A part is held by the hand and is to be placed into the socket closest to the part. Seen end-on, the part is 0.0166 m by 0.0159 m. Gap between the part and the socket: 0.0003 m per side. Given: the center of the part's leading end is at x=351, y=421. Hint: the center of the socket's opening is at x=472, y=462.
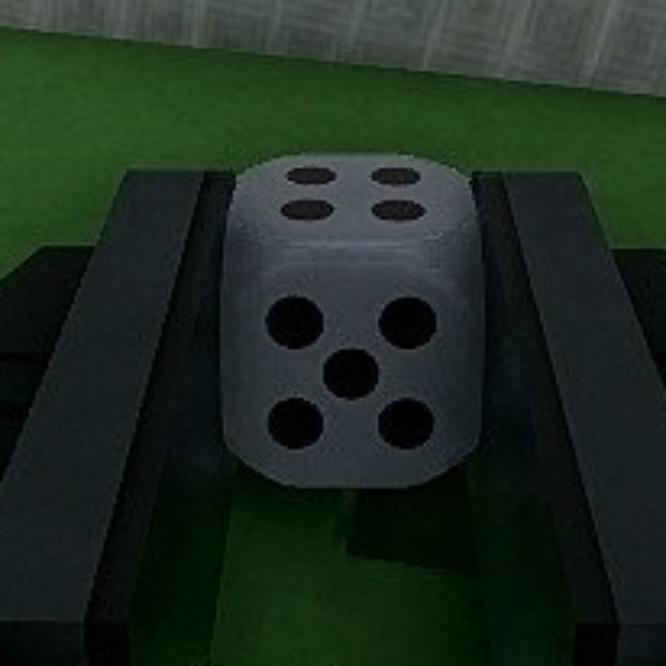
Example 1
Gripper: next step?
Tilt the part's rear end 20° toward the viewer, pivoting on its leading end. Twist it 9° clockwise, as seen from its rear end. Move the part 9 mm to the right and 1 mm away from the viewer. Then guide it straight in.
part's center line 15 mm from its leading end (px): x=353, y=215
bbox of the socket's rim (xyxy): [330, 353, 597, 595]
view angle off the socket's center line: 36°
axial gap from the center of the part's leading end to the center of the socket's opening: 4 mm
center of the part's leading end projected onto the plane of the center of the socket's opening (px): x=351, y=461
